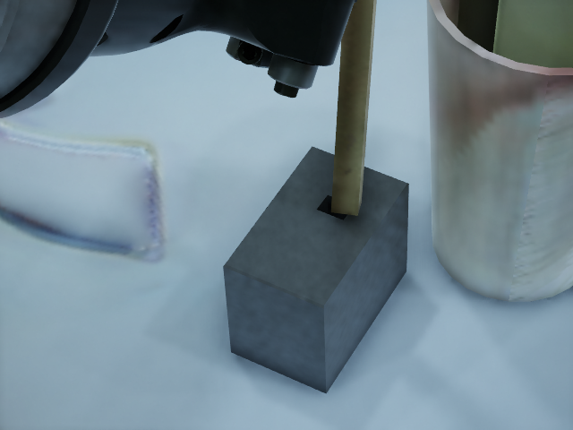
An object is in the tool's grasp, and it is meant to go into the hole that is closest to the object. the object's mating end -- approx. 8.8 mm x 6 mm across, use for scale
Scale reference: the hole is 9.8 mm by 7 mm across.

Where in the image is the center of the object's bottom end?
(346, 207)
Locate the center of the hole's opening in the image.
(335, 207)
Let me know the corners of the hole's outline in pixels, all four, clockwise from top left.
(327, 194), (354, 205), (343, 220), (316, 209)
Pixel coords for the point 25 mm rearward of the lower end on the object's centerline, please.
(349, 149)
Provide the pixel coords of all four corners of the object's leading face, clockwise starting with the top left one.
(334, 199), (361, 203), (358, 216), (331, 212)
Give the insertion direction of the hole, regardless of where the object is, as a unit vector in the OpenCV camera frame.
[0.03, 0.65, 0.76]
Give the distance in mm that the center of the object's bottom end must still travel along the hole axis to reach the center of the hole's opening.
2.1 mm
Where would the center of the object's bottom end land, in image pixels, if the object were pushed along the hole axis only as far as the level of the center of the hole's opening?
(346, 212)
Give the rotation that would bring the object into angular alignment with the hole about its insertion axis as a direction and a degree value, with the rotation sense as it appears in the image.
clockwise 18.5 deg
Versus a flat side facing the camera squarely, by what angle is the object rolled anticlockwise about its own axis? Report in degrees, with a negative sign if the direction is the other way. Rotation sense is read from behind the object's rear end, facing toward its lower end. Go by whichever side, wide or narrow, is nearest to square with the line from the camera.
-6.8
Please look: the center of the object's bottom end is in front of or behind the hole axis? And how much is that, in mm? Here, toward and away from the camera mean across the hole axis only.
2.0 mm in front
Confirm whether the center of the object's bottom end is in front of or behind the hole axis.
in front
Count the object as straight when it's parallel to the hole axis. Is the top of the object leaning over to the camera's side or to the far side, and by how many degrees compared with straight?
To the far side, 3.9 degrees.
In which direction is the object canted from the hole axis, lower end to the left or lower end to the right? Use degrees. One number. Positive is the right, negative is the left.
-3.1
